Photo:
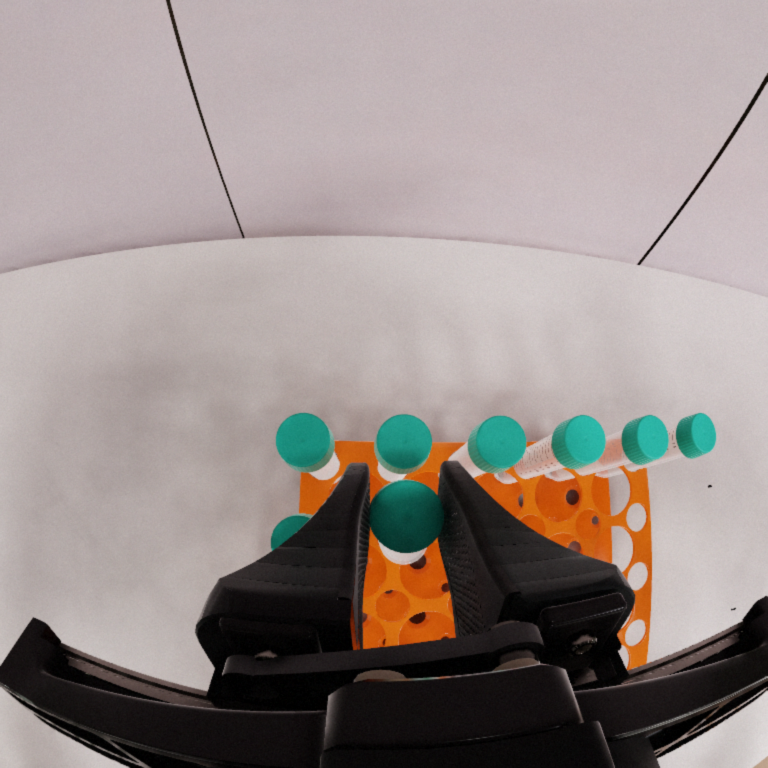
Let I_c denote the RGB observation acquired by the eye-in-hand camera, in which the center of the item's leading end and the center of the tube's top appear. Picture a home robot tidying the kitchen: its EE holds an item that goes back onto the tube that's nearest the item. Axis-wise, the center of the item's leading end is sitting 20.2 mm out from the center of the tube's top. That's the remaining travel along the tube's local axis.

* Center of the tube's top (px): (403,541)
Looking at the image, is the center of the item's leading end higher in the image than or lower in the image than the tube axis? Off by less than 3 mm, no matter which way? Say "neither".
Higher
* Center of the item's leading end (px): (405,515)
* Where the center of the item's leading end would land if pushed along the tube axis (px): (399,516)
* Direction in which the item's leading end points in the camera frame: [0.00, 0.30, 0.95]
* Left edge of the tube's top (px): (379,541)
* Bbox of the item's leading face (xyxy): [368, 479, 441, 551]
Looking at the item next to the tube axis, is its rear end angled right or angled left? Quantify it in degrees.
Left, 2 degrees
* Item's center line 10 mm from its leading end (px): (407,516)
